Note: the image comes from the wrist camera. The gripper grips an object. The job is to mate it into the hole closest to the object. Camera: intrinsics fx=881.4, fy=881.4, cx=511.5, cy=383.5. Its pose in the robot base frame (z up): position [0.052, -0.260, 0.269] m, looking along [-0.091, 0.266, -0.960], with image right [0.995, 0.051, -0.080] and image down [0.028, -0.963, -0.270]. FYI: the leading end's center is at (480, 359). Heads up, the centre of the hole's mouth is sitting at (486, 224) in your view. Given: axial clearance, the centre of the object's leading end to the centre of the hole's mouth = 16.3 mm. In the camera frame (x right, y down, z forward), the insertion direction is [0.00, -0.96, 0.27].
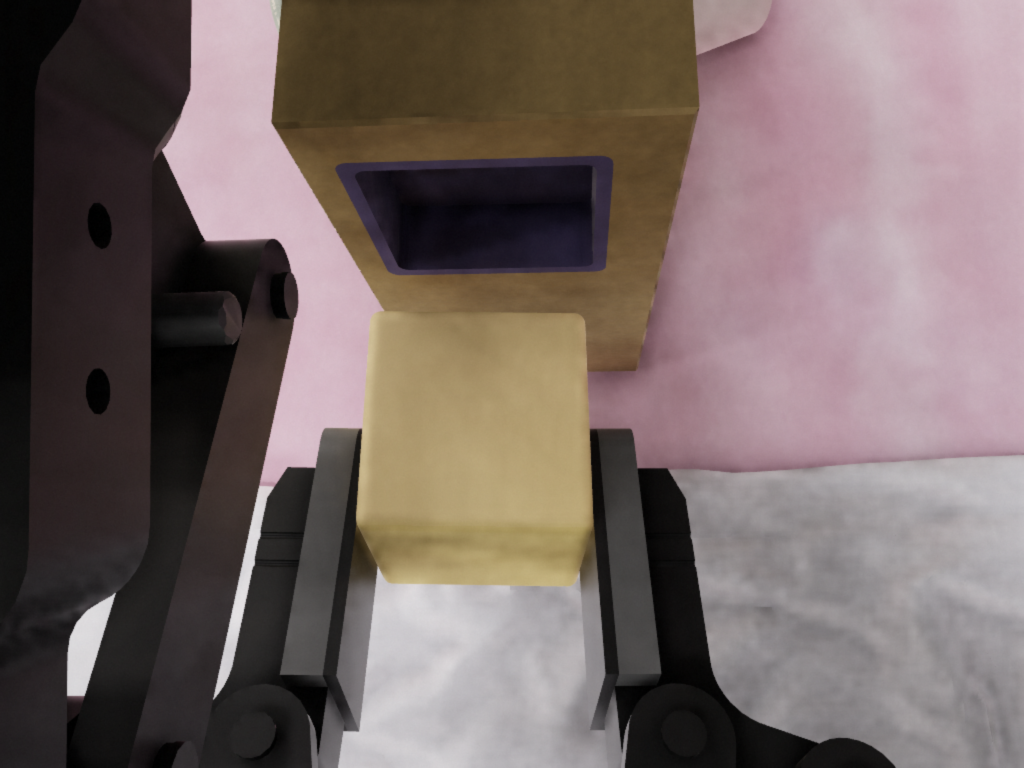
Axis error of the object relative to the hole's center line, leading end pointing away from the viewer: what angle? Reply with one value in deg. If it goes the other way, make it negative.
10
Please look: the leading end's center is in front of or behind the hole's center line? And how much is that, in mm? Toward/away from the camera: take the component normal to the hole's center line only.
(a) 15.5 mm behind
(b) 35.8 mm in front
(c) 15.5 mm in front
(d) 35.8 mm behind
a
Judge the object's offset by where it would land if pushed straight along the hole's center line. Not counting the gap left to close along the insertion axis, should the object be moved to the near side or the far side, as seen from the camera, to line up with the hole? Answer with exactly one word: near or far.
near
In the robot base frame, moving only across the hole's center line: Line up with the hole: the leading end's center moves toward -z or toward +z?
+z
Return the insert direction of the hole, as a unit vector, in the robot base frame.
[-0.05, 1.00, 0.00]
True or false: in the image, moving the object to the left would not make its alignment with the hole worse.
False
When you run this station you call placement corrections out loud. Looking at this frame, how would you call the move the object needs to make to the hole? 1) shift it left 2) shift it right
2
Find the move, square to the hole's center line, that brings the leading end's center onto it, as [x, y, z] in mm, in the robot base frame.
[2.5, 0.1, 15.3]
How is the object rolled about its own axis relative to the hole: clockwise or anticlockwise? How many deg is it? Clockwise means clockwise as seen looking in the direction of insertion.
5° clockwise
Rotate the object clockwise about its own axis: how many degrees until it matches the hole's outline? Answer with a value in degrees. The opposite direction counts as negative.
-5
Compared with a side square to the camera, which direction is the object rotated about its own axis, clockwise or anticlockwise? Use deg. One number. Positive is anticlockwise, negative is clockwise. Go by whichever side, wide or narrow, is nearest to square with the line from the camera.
2
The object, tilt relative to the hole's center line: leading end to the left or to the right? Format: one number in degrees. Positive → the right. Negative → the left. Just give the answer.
0
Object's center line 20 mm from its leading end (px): (478, 476)
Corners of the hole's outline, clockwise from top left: (352, 171), (597, 163), (592, 266), (400, 271)
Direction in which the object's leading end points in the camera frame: [0.00, -0.90, 0.44]
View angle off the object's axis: 63°
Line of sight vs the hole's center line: 64°
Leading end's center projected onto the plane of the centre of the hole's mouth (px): (481, 265)
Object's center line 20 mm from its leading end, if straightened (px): (478, 482)
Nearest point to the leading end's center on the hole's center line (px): (485, 327)
